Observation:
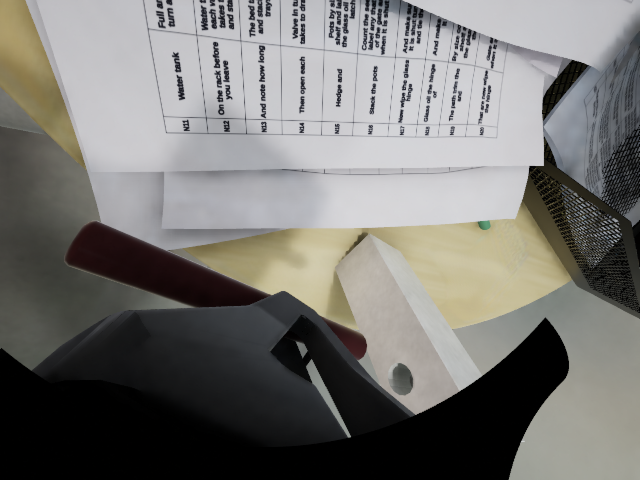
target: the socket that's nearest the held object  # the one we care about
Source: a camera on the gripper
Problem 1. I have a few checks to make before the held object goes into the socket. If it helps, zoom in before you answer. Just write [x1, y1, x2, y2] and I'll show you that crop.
[320, 280, 460, 420]
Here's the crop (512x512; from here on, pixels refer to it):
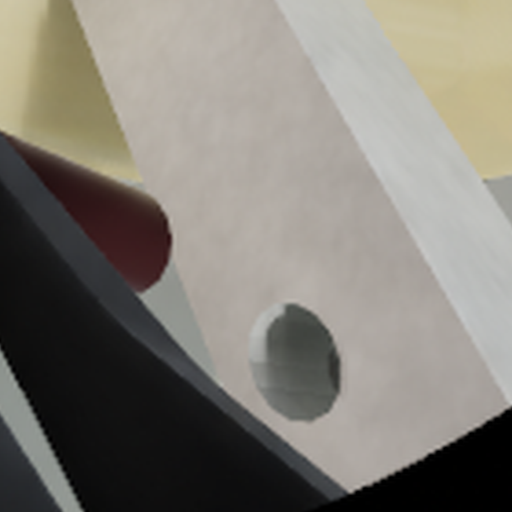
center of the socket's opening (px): x=293, y=361
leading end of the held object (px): x=139, y=243
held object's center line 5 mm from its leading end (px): x=110, y=232
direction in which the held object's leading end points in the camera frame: [0.70, 0.44, 0.56]
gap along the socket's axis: 35.1 mm
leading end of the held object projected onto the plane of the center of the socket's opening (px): x=319, y=285
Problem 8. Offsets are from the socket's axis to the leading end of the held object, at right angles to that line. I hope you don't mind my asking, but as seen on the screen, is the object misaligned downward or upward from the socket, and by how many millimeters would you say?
Upward, 9.5 mm
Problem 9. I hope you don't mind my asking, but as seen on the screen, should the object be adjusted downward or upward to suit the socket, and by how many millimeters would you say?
Downward, 9.5 mm
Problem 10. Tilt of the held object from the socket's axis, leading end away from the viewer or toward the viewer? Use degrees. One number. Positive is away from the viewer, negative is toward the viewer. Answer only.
2
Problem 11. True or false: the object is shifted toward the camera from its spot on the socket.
True
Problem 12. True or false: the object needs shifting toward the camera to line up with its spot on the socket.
False
